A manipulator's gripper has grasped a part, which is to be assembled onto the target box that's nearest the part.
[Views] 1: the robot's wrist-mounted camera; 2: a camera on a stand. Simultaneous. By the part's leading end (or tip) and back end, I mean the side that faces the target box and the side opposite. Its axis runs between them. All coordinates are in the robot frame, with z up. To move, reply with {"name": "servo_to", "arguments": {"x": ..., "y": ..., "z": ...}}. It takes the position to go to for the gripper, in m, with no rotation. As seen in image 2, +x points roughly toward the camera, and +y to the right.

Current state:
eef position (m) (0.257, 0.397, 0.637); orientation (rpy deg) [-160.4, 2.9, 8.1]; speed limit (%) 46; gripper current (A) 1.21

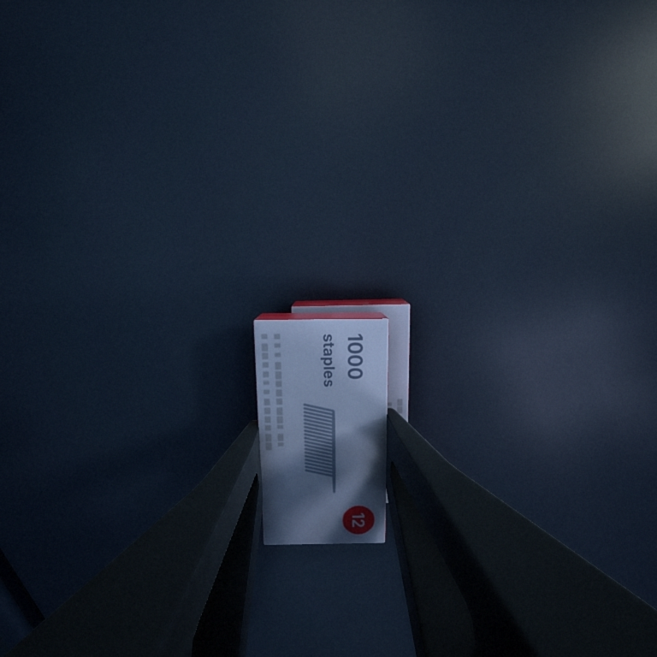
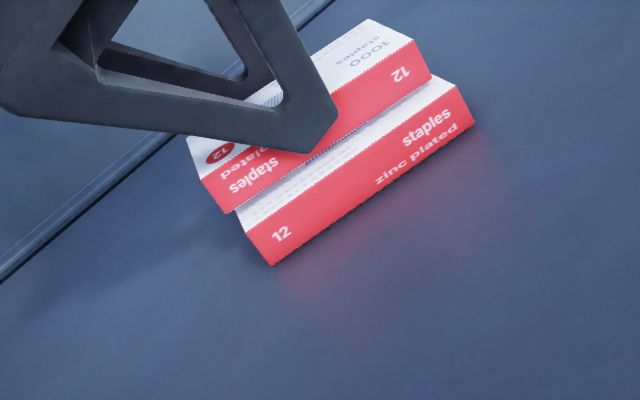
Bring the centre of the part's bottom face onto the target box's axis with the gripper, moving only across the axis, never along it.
{"name": "servo_to", "arguments": {"x": 0.266, "y": 0.400, "z": 0.637}}

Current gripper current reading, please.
1.21 A

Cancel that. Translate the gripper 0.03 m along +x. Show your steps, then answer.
Now at (0.257, 0.397, 0.637)
Move by (0.030, 0.000, 0.000)
x: 0.257 + 0.030 = 0.287
y: 0.397 + 0.000 = 0.397
z: 0.637 + 0.000 = 0.637
So: {"name": "servo_to", "arguments": {"x": 0.287, "y": 0.397, "z": 0.637}}
